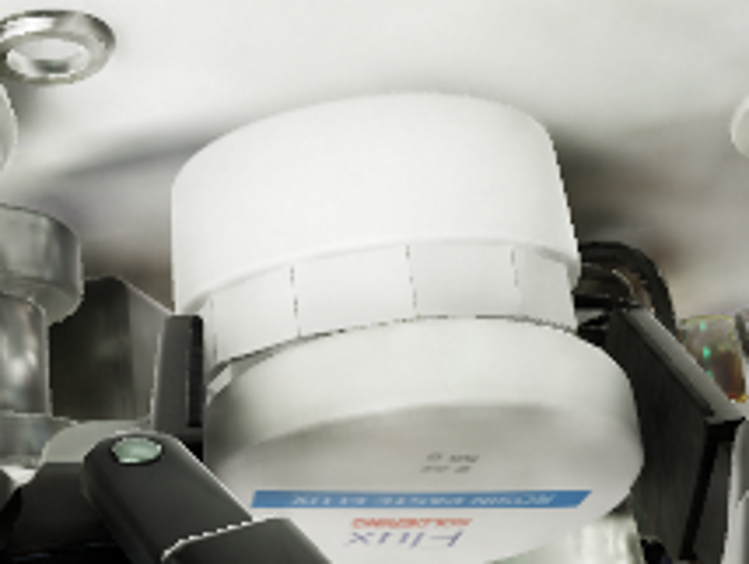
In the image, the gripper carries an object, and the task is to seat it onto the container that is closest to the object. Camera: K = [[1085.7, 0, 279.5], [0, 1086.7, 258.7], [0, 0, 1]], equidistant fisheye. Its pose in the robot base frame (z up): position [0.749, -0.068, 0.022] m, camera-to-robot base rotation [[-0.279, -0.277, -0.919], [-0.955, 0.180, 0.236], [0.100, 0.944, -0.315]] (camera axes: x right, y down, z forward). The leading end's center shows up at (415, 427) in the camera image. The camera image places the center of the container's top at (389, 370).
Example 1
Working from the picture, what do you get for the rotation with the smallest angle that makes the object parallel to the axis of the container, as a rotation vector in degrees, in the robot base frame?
[-1, -16, 0]
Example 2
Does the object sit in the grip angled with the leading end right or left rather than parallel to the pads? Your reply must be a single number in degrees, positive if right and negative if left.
0
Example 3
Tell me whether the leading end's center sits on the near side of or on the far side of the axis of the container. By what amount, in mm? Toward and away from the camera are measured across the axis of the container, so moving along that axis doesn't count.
Can't tell exactly from this view: probably between 5 mm to the near side and 6 mm to the far side. A closer look or another angle would help.
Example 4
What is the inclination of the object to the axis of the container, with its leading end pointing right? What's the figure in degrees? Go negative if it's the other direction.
+1
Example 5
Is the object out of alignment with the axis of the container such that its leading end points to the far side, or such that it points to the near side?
far side
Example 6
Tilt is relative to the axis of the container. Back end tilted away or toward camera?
toward
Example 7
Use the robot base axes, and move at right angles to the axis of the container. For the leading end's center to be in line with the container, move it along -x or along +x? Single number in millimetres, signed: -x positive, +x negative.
-1
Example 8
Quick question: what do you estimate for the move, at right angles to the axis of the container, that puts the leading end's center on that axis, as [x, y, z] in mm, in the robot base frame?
[0.8, 2.6, 0.0]
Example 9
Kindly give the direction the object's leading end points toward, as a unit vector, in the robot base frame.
[-0.28, 0.02, -0.96]
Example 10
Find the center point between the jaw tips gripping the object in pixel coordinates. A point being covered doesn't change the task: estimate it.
(404, 357)
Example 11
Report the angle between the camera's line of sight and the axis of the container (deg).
78°
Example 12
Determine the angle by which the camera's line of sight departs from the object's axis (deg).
65°
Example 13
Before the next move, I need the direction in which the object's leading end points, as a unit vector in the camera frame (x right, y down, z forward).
[-0.04, -0.82, 0.57]
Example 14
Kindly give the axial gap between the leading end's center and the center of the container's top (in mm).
9 mm
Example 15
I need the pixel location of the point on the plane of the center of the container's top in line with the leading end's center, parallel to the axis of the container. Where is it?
(407, 368)
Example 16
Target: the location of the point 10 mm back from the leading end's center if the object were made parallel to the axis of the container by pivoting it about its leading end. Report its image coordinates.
(423, 494)
